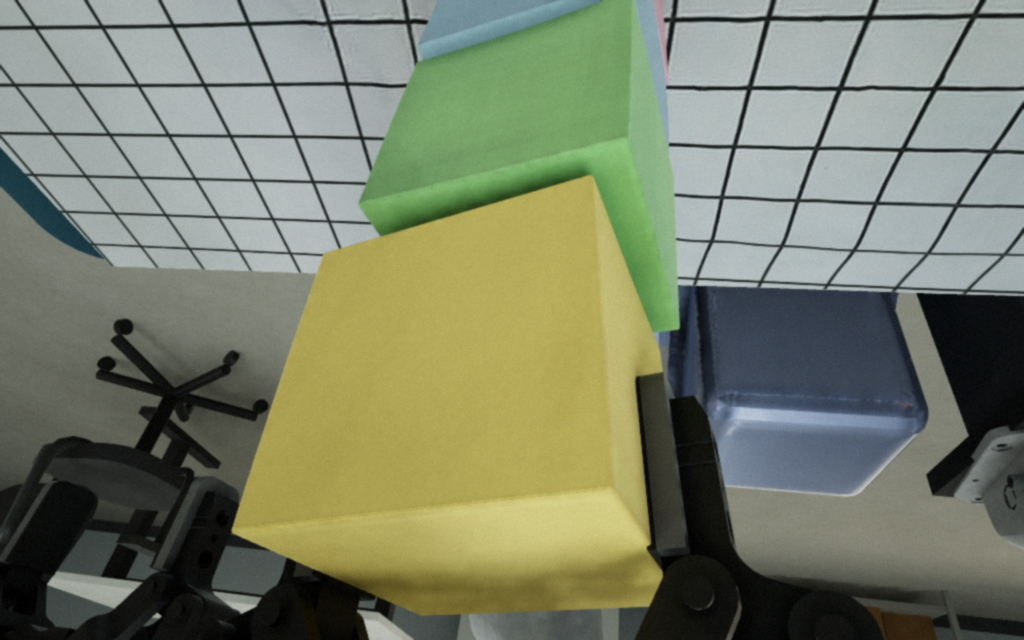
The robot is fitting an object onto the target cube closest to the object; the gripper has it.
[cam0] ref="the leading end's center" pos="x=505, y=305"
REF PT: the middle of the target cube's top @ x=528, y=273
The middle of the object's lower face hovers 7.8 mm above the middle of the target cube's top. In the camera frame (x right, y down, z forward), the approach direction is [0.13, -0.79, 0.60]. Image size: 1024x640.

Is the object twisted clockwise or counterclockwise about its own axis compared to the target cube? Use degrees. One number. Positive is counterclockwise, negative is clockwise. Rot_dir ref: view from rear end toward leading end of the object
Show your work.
Across its leading end, its midline runs from x=395, y=330 to x=632, y=275
Matched to the target cube, that would run from x=394, y=329 to x=632, y=277
So it's rolled about 1° counterclockwise
So: 1
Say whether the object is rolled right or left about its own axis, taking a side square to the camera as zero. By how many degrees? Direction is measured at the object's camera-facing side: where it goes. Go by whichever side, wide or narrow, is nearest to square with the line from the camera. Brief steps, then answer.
Across its leading end, its midline runs from x=395, y=330 to x=632, y=275
Square to the camera, that would run from x=377, y=296 to x=633, y=313
So it's rolled about 26° left
So: Left, 26°
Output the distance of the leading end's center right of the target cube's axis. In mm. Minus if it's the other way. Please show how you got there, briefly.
Leading end at x=505, y=305, target cube at x=528, y=273
Gap along the axis ≈ 7.8 mm
Pushed straight on, it lands at x=509, y=284
Its miss has a component of 17.8 px left
Scale that way ≈ 3.53 px/mm
Offset = 17.8 / 3.53 = 5.0 mm
So: -5.0
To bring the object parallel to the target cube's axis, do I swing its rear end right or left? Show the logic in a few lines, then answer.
Leading end at x=505, y=305
50 mm back along its center line: x=494, y=475
If it were straight, that would be at x=475, y=475
The difference has a component of 18.5 px right
At about 4.39 px/mm, that's 18.5 / 4.39 = 4.2 mm
Its rear end leans asin(4.2 / 50) = 5° that way, so its leading end points left
So: Left
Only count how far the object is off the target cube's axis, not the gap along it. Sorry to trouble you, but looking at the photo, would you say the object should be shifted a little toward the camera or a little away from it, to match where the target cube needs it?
toward
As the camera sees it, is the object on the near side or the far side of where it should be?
the far side
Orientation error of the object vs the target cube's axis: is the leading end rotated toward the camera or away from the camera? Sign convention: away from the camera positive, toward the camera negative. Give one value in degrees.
1
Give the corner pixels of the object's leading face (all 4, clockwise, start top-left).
x=322, y=251, x=593, y=171, x=660, y=349, x=450, y=388
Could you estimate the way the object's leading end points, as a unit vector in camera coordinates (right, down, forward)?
[0.04, -0.79, 0.61]
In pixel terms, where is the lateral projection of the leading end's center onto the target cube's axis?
x=525, y=295
